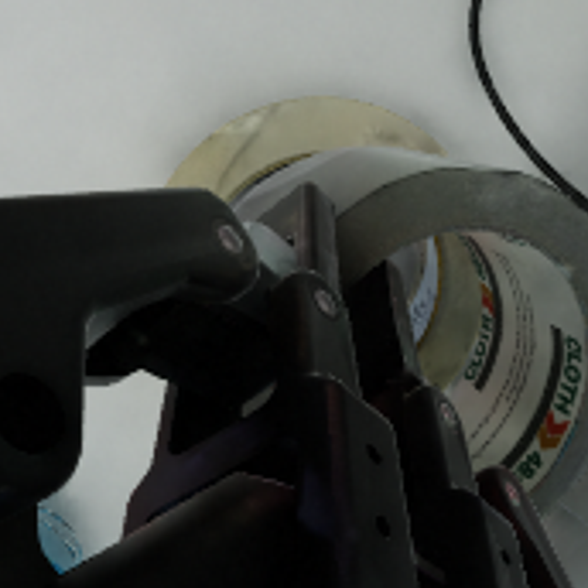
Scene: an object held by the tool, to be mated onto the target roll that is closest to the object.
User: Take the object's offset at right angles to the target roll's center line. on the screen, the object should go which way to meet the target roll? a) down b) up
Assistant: b

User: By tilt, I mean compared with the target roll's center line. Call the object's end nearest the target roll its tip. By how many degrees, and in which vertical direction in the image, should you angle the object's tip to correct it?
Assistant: 8° down

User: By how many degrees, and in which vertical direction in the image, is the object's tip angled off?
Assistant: 8° up

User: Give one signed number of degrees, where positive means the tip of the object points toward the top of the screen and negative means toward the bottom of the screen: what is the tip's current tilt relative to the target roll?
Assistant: 8

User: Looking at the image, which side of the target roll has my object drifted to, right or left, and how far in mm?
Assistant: Right, 2.8 mm

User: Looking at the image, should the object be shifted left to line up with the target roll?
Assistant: Yes

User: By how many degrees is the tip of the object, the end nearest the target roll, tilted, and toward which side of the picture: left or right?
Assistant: 7° to the left
